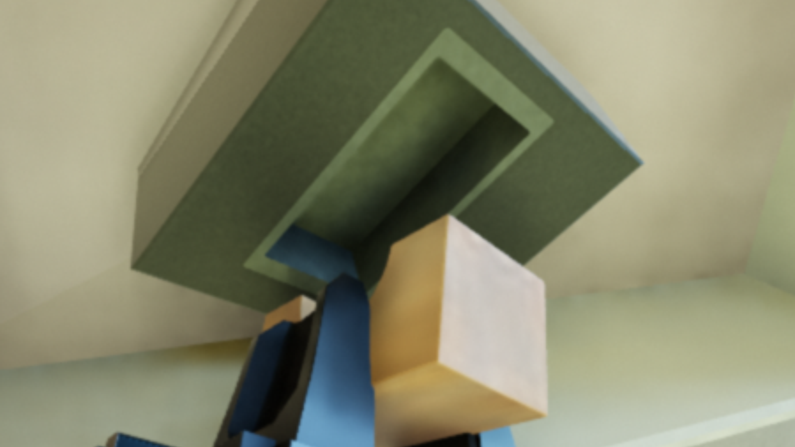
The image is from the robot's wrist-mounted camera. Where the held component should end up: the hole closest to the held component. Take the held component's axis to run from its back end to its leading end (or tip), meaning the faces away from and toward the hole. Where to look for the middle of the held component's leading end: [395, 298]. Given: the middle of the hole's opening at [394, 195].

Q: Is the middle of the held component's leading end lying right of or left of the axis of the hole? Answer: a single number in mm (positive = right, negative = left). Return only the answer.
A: -6.6
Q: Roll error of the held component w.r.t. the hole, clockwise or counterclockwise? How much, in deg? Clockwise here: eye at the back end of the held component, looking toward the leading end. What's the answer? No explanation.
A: 1° clockwise
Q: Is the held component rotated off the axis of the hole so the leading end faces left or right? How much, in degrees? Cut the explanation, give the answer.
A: 20° right
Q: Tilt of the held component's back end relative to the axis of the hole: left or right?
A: left
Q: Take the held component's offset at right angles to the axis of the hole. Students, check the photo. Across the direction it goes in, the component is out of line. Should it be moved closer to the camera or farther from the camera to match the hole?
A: Closer
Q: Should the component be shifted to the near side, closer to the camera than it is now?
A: Yes
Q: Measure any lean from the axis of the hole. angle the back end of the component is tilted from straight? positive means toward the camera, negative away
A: -7°
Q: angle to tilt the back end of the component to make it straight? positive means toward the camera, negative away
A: +7°
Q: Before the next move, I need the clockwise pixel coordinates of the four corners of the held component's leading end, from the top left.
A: [265, 313], [448, 211], [545, 281], [359, 356]
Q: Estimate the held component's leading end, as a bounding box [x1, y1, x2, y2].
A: [265, 211, 545, 356]
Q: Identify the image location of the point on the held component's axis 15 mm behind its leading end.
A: [388, 360]
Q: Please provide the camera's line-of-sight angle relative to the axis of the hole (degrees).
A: 41
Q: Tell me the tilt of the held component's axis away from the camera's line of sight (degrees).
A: 60
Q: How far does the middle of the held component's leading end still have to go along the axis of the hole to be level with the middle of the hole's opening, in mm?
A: 21.8 mm
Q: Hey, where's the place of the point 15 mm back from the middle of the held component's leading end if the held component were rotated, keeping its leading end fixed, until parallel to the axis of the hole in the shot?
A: [410, 351]
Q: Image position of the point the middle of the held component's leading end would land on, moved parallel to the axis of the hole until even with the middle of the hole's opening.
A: [376, 233]
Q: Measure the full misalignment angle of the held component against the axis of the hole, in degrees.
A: 21
